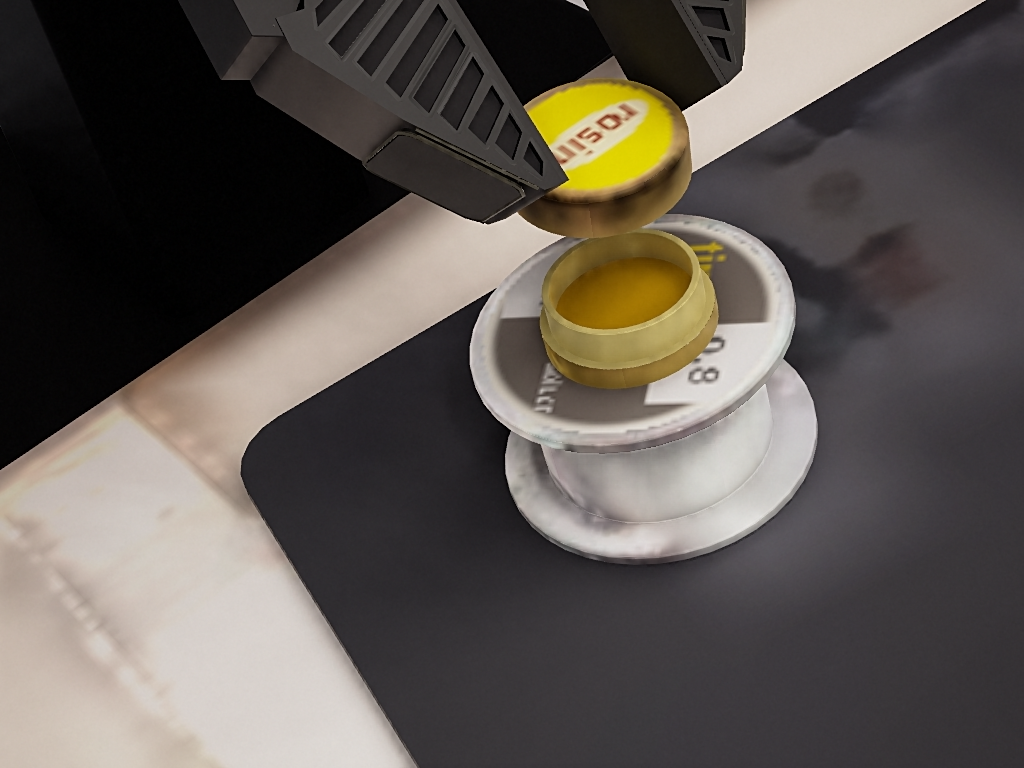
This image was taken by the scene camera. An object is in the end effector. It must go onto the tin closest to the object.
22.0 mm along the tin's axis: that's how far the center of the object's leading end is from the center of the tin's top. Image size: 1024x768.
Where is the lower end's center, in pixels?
(598, 173)
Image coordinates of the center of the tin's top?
(620, 279)
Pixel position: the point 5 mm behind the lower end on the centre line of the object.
(594, 149)
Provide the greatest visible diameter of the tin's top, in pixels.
161 px
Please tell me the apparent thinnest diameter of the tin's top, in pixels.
102 px
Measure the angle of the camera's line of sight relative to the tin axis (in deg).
50°
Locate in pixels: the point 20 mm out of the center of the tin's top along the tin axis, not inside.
(597, 185)
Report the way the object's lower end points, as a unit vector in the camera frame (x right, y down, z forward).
[0.13, 0.68, 0.73]
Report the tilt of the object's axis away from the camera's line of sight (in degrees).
49°
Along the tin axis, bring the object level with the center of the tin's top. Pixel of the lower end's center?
(622, 276)
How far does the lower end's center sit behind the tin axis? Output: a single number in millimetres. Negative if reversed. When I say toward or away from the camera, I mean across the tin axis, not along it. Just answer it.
0.5
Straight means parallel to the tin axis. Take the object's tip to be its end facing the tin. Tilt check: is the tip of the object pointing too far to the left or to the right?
left
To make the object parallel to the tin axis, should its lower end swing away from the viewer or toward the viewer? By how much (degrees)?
toward, 5°
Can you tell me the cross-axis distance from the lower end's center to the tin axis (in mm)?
0.7 mm
